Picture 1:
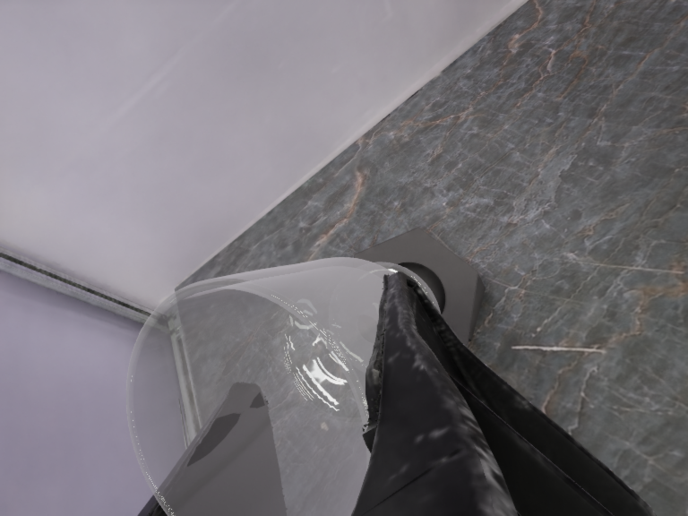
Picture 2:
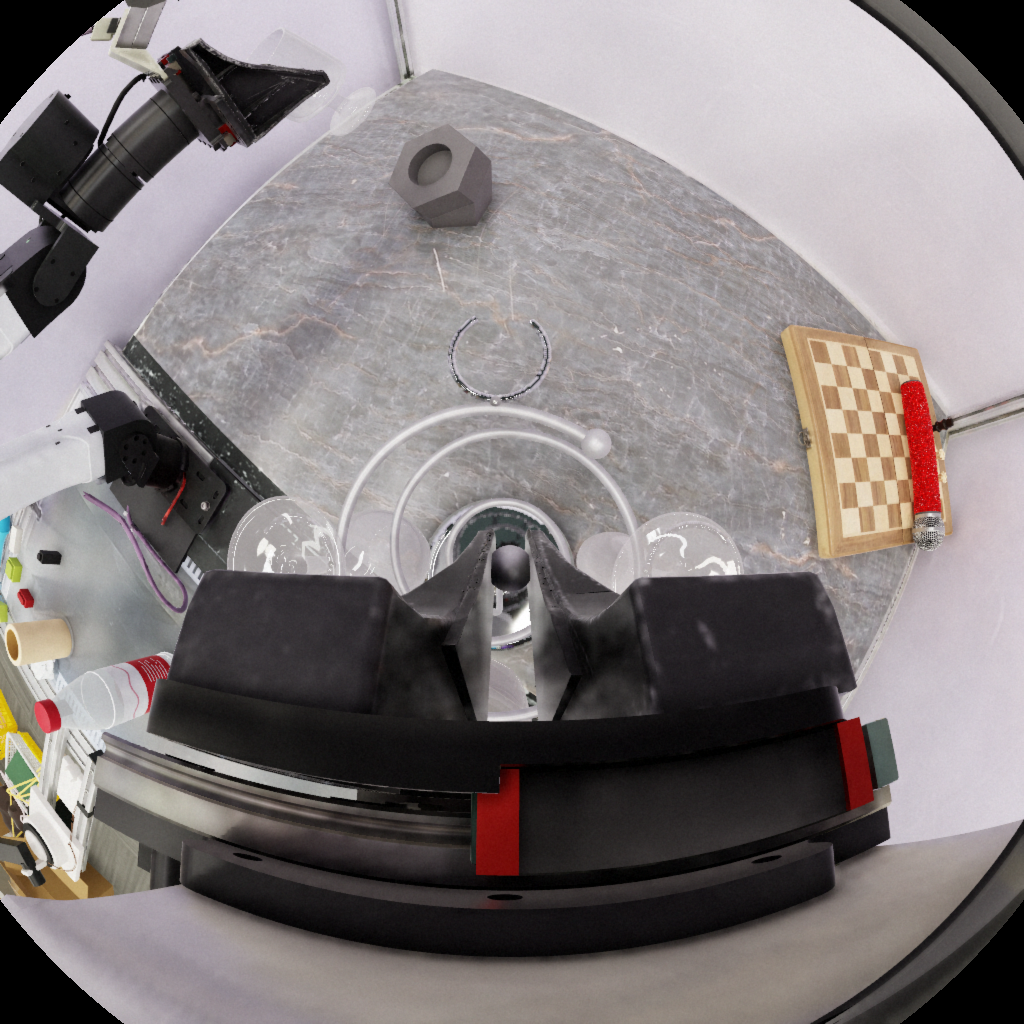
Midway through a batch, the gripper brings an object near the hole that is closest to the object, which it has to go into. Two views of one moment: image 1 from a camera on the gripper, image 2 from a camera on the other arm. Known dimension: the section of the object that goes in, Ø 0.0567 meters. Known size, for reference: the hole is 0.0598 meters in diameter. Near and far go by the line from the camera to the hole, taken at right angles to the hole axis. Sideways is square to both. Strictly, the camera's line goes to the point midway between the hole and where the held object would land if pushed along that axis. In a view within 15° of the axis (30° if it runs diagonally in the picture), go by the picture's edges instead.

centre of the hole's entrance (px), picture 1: (408, 297)
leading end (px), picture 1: (383, 319)
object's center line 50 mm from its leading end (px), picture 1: (343, 348)
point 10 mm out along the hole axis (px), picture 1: (407, 299)
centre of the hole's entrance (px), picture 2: (429, 164)
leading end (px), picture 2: (354, 112)
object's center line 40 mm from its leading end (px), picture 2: (322, 94)
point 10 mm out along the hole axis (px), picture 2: (424, 160)
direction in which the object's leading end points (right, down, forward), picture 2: [0.46, -0.15, 0.88]
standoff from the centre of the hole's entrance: 141.9 mm
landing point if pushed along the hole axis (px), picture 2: (433, 165)
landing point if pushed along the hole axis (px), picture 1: (415, 293)
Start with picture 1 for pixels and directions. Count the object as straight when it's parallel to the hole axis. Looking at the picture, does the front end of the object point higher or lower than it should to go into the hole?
higher
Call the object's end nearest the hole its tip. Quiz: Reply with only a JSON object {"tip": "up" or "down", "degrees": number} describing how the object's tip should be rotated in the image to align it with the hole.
{"tip": "down", "degrees": 3.9}
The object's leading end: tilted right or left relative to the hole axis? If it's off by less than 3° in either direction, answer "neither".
right
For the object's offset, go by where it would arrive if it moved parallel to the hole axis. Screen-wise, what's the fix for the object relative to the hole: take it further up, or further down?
Take it further down on the screen.
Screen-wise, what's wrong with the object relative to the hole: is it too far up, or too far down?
It's too far up on the screen.
